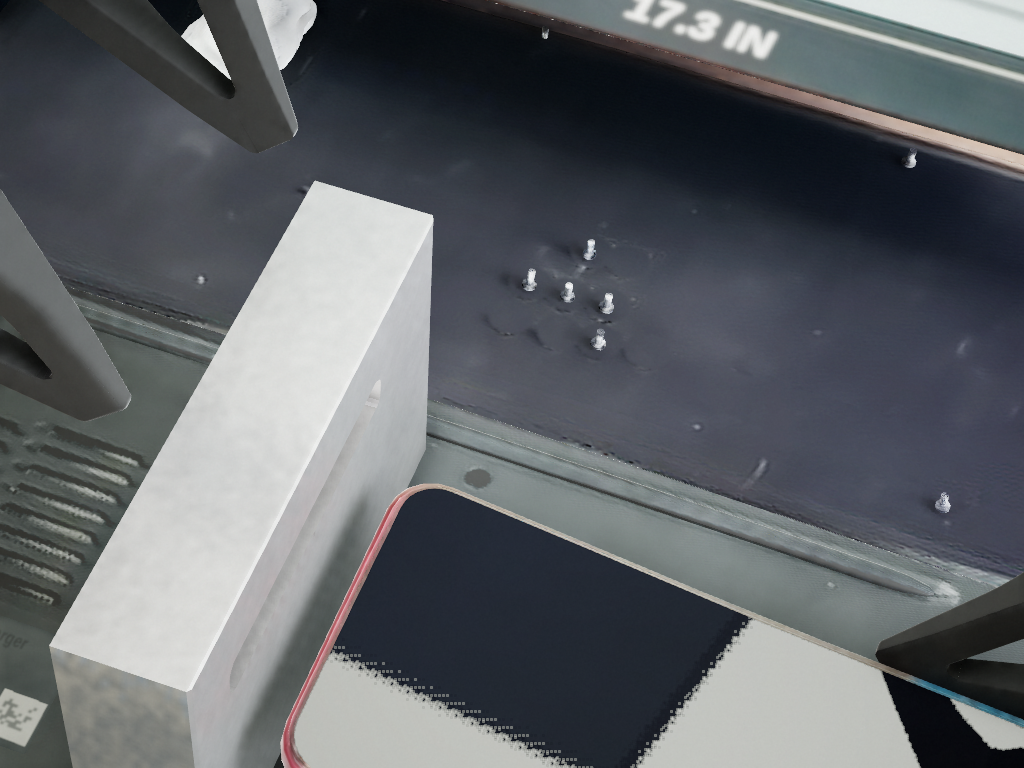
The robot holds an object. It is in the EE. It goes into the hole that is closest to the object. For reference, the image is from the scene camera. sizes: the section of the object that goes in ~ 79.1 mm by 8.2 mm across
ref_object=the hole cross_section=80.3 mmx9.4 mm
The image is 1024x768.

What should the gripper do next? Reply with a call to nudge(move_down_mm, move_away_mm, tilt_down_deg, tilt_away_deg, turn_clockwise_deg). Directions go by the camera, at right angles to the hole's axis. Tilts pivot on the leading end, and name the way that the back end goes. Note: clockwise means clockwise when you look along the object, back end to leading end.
nudge(-15.0, -10.6, -4, -7, 0)

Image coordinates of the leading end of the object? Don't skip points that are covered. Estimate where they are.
(337, 614)

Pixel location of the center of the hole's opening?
(308, 528)

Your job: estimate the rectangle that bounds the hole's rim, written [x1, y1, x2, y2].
[228, 372, 380, 698]

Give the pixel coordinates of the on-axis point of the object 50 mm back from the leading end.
(560, 703)

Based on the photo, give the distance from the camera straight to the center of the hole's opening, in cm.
48.1 cm

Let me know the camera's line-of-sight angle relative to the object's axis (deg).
84.4 degrees

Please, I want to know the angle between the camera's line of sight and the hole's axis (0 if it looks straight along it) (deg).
76.4 degrees

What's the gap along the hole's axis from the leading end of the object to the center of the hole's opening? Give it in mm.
8.9 mm

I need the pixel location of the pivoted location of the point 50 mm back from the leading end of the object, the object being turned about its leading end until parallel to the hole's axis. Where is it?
(564, 688)

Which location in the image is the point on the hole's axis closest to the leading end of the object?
(349, 541)

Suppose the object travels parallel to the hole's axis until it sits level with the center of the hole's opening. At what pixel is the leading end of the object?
(297, 601)
